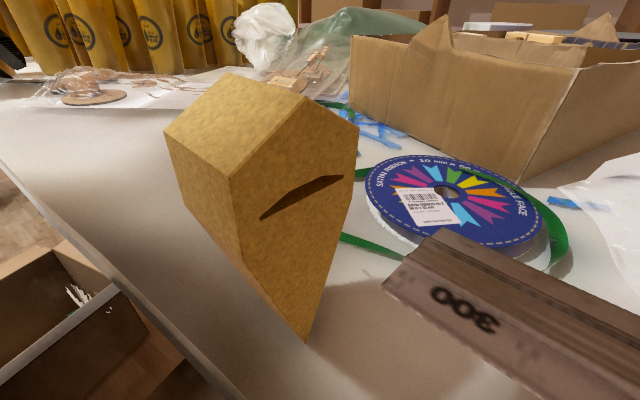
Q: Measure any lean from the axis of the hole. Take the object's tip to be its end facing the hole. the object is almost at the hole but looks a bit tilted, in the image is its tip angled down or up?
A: its tip is angled down.
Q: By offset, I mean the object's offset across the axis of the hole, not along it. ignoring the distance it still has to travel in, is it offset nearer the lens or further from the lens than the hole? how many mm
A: further from the lens, 12 mm
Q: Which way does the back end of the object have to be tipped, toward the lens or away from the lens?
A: Away from the lens
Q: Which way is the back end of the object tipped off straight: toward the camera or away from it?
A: The back end is tipped toward the camera.
